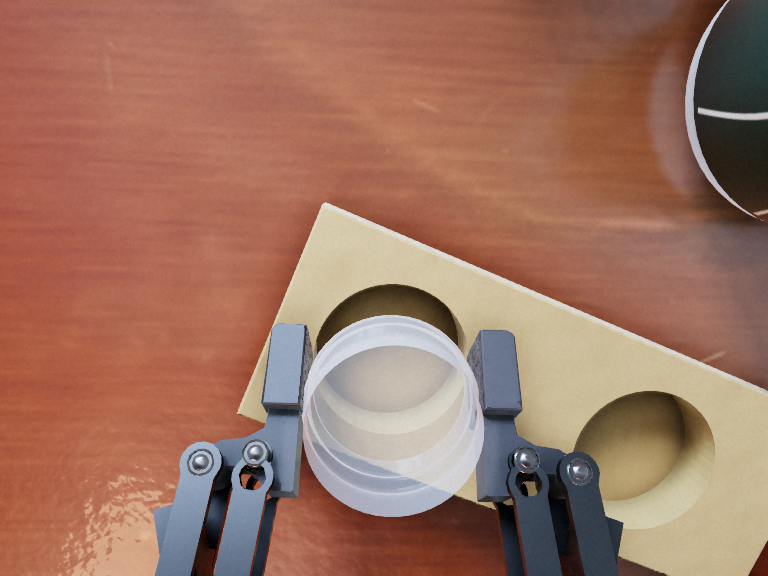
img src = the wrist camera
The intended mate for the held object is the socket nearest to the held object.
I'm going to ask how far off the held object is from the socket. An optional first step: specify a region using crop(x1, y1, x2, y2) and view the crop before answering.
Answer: crop(230, 160, 570, 500)
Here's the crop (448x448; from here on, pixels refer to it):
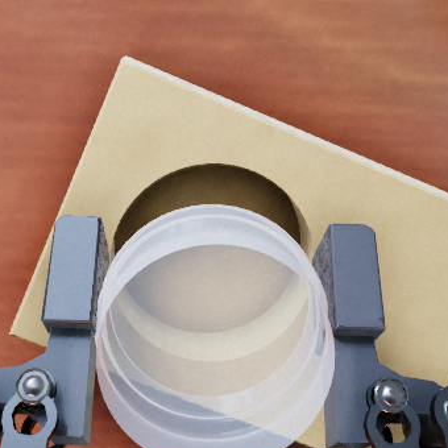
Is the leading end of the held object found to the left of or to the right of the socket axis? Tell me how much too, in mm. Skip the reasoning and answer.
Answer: Left, 2.0 mm
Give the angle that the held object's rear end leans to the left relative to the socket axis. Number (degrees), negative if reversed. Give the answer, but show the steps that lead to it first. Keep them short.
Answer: Leading end at [209, 302]
20 mm back along its center line: [214, 348]
If it were straight, that would be at [218, 347]
The difference has a component of 4.0 px to the left
At about 6.78 px/mm, that's 4.0 / 6.78 = 0.6 mm
Its rear end leans asin(0.6 / 20) = 2° that way, so its leading end points to the right
Final answer: 2
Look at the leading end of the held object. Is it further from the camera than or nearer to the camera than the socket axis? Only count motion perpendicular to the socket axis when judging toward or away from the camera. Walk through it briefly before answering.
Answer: Leading end at [209, 302], socket at [212, 264]
Gap along the axis ≈ 11.6 mm
Pushed straight in, it lands at [205, 282]
Its miss has a component of 15.8 px further from the camera
Scale that way ≈ 5.18 px/mm
Offset = 15.8 / 5.18 = 3.1 mm
Final answer: Further
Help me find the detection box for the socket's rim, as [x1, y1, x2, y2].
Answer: [109, 163, 314, 361]
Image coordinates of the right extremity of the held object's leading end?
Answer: [308, 282]
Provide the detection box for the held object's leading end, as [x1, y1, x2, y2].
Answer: [108, 204, 309, 397]
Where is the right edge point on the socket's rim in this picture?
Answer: [312, 242]
